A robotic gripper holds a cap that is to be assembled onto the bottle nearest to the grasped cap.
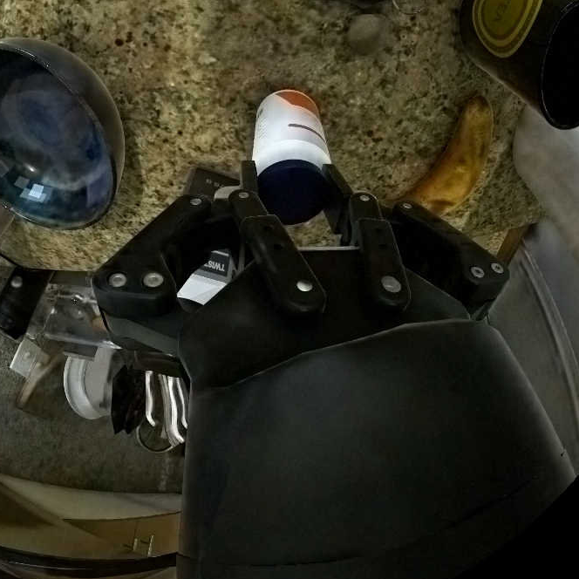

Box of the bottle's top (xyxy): [263, 180, 323, 225]
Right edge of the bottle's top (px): [323, 202]
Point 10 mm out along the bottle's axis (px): [294, 217]
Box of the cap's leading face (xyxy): [252, 158, 327, 217]

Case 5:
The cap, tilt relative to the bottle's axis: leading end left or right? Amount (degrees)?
Left, 5 degrees

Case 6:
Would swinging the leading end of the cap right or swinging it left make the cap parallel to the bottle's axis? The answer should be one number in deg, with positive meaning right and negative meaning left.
5
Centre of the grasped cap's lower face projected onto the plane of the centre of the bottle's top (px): [290, 185]
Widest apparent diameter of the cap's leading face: 75 px
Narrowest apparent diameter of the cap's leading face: 58 px
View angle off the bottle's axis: 43 degrees
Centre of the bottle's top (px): [293, 204]
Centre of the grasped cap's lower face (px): [290, 190]
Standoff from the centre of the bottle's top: 3.6 mm

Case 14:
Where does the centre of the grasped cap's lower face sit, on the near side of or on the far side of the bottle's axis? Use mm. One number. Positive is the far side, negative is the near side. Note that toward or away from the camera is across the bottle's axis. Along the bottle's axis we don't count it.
-13.1

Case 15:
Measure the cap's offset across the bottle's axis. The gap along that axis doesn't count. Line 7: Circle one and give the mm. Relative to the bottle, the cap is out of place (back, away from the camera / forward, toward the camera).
Forward, toward the camera, 13.1 mm
